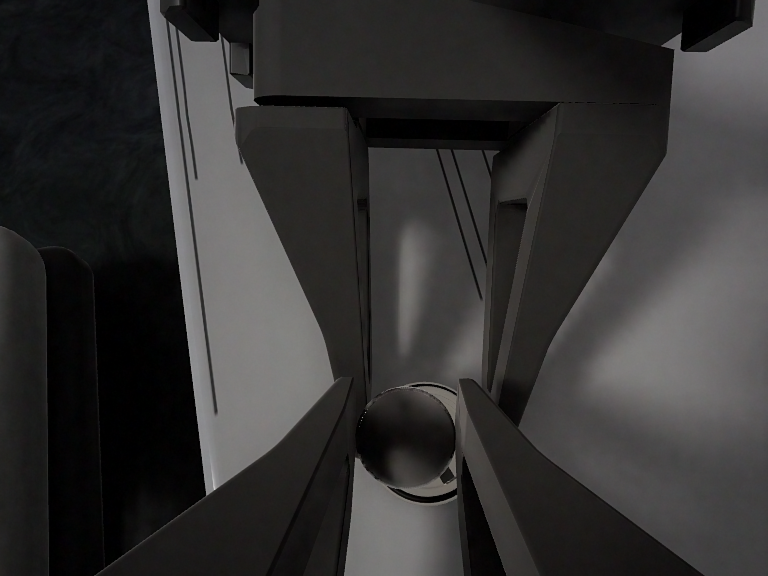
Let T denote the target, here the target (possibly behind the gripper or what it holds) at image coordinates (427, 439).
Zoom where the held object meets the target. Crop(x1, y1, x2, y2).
crop(260, 276, 560, 576)
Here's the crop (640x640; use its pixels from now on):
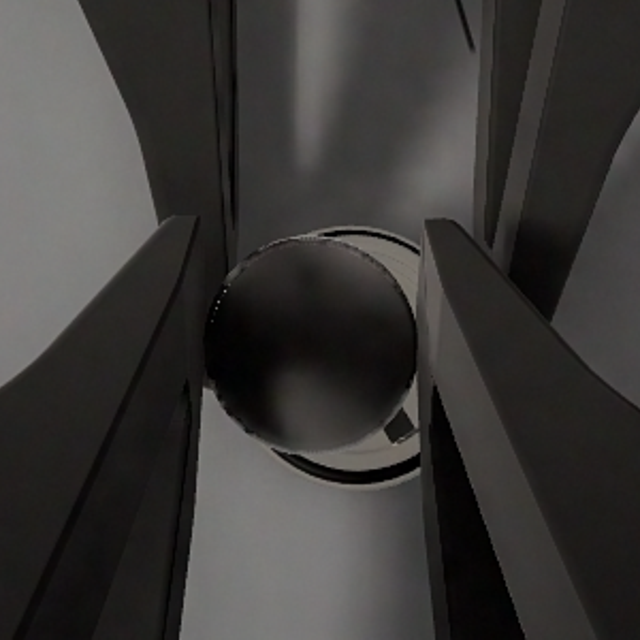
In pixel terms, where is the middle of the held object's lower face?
(310, 340)
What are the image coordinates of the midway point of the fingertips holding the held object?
(311, 269)
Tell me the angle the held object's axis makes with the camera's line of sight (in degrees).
10.1 degrees
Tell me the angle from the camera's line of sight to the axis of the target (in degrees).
6.2 degrees
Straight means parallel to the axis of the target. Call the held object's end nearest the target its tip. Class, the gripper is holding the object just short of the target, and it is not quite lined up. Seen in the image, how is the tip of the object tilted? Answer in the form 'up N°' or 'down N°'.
up 15.5°
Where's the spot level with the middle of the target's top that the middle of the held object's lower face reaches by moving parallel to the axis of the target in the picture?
(305, 358)
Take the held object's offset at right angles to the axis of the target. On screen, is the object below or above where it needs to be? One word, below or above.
below
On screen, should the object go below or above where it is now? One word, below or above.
above
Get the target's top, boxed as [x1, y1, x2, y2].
[242, 234, 471, 469]
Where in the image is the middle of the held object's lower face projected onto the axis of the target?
(369, 329)
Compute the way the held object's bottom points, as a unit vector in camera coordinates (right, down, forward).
[0.03, 0.07, 1.00]
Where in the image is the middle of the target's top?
(356, 348)
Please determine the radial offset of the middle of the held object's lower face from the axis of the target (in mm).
5.7 mm
